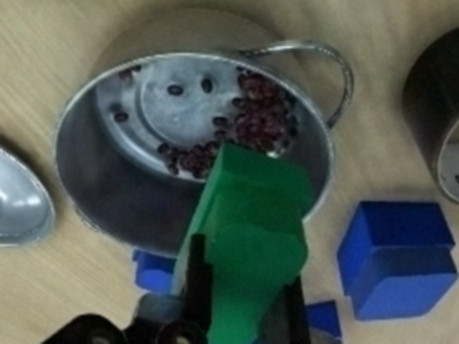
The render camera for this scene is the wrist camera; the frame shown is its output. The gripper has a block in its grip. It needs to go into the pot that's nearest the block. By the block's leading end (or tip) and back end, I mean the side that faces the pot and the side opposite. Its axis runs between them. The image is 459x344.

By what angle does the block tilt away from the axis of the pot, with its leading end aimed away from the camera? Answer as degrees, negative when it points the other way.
+13

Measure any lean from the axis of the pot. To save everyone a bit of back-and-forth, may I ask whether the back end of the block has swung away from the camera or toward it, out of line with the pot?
Toward

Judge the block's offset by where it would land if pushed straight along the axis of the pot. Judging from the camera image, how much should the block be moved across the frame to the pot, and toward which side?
17.5 mm toward the left

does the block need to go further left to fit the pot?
yes

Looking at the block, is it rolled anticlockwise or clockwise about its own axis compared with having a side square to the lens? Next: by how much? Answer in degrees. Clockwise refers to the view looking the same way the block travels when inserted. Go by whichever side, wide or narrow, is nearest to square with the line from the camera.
Clockwise, 20°

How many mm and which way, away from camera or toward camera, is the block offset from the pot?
1.7 mm toward the camera.

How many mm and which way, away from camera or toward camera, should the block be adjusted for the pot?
1.7 mm away from the camera.

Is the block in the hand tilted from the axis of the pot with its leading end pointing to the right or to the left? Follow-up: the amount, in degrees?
Right, 2°

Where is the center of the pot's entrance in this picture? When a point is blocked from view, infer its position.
(192, 180)

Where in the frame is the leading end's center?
(235, 222)

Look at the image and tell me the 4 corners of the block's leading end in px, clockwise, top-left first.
(223, 141), (307, 167), (244, 285), (174, 267)

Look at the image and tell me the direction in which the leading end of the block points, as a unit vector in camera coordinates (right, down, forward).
[-0.01, -0.48, 0.87]

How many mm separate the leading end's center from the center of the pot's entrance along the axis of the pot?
23.4 mm

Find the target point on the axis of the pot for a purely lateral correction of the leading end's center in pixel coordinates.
(189, 224)

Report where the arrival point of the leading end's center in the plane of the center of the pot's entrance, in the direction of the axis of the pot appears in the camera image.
(233, 178)
